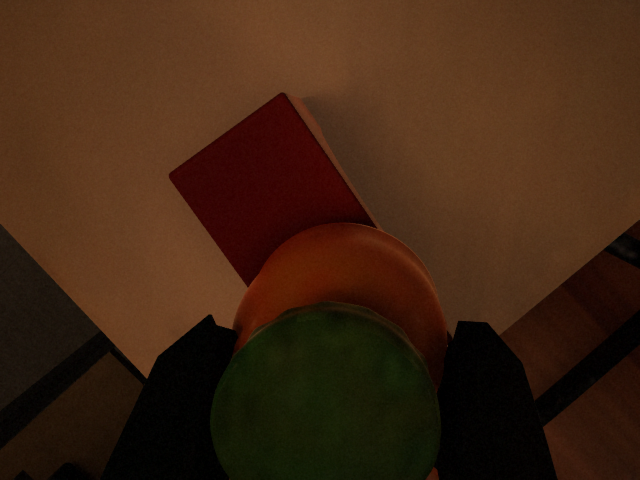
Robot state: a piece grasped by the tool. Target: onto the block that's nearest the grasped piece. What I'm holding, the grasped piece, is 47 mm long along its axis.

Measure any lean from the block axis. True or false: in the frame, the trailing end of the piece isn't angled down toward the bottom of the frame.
False
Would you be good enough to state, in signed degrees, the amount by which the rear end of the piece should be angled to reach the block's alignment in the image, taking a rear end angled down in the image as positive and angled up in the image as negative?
-5°
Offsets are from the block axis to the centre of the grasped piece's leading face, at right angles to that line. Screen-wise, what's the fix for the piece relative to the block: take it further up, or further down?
Take it further up on the screen.
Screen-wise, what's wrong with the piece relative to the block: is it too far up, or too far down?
It's too far down on the screen.
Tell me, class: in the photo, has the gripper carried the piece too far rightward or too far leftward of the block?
It has carried it too far rightward.
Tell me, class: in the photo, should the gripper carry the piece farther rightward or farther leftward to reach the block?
It should carry it farther leftward.
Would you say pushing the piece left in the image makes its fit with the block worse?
No
